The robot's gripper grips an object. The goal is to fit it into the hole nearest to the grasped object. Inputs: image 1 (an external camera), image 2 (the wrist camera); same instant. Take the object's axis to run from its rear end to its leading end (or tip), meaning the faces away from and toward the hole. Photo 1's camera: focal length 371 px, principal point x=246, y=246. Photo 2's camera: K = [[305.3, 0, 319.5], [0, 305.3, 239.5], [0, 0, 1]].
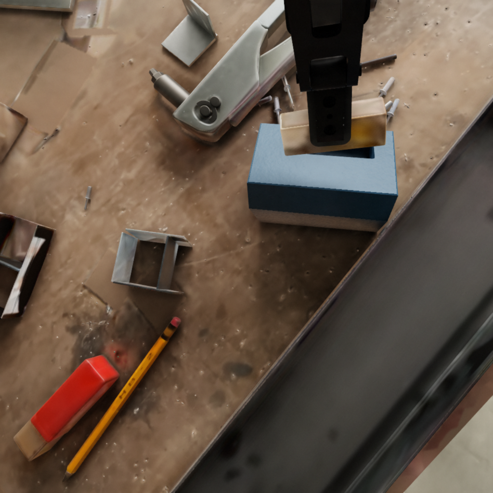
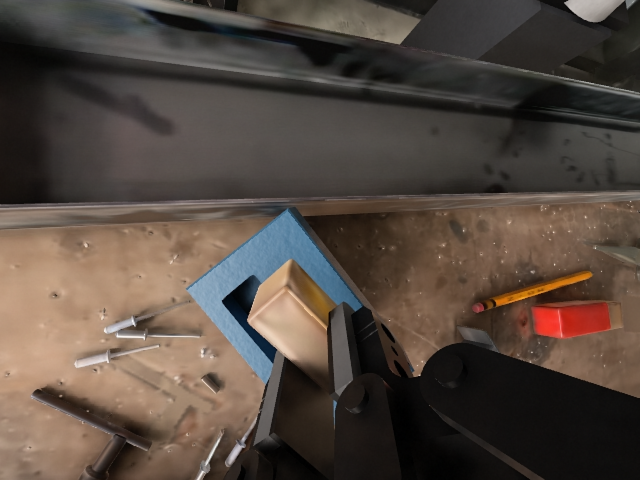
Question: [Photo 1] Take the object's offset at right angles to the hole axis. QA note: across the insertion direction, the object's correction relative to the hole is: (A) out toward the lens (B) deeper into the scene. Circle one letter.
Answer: B
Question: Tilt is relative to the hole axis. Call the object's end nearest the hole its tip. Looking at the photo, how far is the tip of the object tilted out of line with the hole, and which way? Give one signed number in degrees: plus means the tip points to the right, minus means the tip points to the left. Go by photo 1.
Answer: 12°
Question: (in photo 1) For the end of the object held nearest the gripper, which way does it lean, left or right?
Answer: left
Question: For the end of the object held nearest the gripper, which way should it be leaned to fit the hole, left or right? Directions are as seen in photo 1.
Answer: right
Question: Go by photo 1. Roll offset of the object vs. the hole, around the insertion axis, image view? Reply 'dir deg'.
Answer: ccw 2
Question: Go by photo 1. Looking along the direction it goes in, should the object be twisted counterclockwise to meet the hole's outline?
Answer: No.
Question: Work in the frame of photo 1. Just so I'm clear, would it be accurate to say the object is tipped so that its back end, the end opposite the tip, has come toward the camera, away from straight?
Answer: No
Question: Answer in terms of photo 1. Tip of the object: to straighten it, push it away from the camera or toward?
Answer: Away
